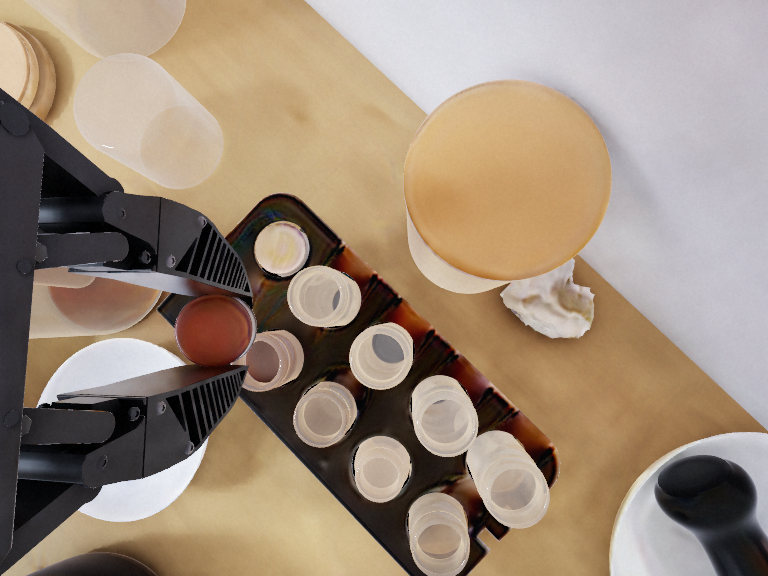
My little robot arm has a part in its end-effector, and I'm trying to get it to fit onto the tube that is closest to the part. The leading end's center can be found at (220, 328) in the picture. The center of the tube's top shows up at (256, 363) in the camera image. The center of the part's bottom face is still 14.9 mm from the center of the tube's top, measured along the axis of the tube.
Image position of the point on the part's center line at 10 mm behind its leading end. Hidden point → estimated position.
(215, 329)
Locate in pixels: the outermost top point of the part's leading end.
(215, 293)
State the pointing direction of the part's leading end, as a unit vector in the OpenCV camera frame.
[-0.20, 0.06, 0.98]
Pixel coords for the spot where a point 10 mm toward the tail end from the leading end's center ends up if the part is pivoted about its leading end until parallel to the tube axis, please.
(209, 329)
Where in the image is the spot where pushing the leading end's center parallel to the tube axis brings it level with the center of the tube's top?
(234, 328)
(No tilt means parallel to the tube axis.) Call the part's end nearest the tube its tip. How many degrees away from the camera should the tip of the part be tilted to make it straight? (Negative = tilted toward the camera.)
-15°
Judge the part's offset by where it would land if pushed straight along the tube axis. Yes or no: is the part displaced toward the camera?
No
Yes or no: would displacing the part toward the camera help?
Yes
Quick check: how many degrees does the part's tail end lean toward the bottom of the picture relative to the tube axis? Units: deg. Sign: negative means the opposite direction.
3
